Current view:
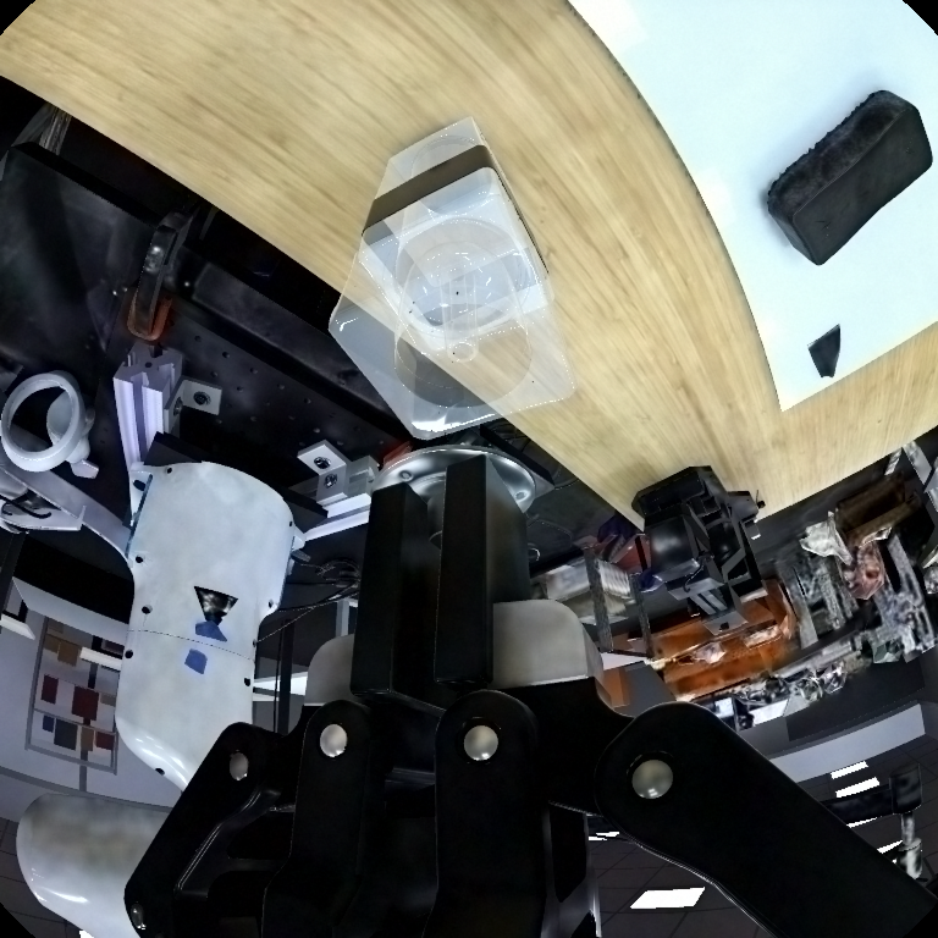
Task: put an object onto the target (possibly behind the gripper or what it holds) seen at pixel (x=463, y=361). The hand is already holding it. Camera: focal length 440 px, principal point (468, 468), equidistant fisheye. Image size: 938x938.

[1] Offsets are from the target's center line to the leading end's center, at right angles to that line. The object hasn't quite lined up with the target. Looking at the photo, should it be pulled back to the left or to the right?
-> It should be pulled back to the right.

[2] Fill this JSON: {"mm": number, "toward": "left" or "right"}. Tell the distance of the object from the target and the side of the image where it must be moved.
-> {"mm": 3.4, "toward": "right"}

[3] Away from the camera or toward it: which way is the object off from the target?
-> away
